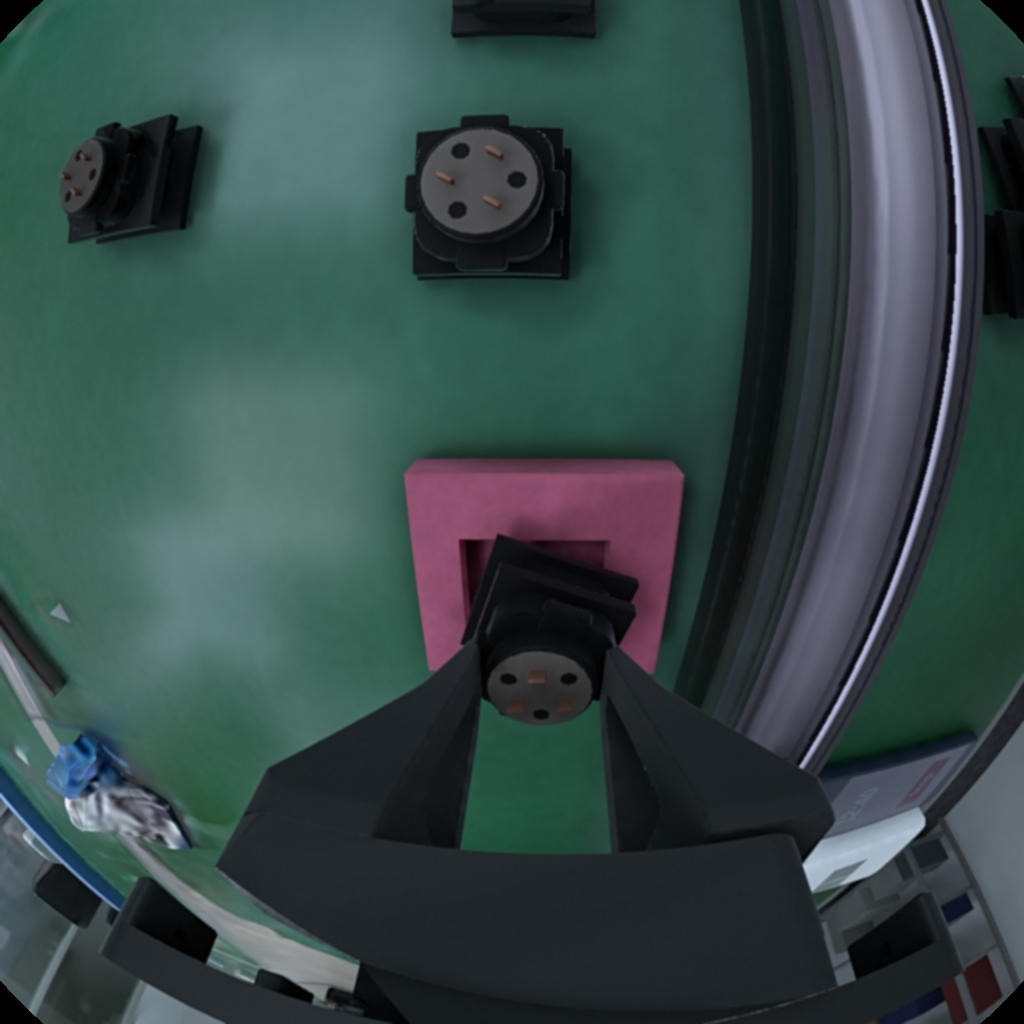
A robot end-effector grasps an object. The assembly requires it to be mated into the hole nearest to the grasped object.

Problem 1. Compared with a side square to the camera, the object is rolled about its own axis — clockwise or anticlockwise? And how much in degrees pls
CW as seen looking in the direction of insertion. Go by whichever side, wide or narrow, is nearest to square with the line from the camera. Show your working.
Across its leading end, its midline runs from [478, 589] to [611, 630]
Square to the camera, that would run from [475, 605] to [616, 615]
So it's rolled about 16° clockwise
Answer: 16° clockwise
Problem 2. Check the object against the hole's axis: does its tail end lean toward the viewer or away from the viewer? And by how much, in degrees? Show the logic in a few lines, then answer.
Leading end at [546, 610]
30 mm back along its center line: [540, 676]
If it were straight, that would be at [545, 676]
The difference has a component of 0.8 px away from the viewer
At about 2.83 px/mm, that's 0.8 / 2.83 = 0.3 mm
Its tail end leans asin(0.3 / 30) = 1° that way, so its leading end points toward the viewer
Answer: 1° away
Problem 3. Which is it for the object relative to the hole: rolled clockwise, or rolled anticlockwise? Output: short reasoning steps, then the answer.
Across its leading end, its midline runs from [478, 589] to [611, 630]
Matched to the hole, that would run from [475, 607] to [617, 612]
So it's rolled about 19° clockwise
Answer: Clockwise
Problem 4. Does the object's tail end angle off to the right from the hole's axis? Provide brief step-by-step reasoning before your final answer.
Leading end at [546, 610]
30 mm back along its center line: [540, 676]
If it were straight, that would be at [545, 676]
The difference has a component of 4.7 px to the left
At about 3.9 px/mm, that's 4.7 / 3.9 = 1.2 mm
Its tail end leans asin(1.2 / 30) = 2° that way, so its leading end points to the right
Answer: No
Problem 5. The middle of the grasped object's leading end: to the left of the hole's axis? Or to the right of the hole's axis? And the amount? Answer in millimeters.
3.8 mm right
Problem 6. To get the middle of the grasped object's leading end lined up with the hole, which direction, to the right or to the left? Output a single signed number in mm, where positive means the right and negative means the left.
-3.8
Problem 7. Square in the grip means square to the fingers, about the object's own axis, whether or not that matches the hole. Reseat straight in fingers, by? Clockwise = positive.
-18°
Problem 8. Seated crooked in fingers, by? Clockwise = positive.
+18°
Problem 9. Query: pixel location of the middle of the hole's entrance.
[534, 600]
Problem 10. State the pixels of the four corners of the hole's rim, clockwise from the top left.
[458, 538], [610, 540], [600, 652], [467, 649]
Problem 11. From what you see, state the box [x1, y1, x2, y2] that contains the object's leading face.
[461, 532, 638, 675]
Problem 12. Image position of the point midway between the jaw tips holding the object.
[541, 660]
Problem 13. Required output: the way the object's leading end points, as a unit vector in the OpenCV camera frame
[0.10, -0.39, 0.91]
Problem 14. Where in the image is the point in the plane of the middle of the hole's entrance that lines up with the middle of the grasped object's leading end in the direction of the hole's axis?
[546, 599]
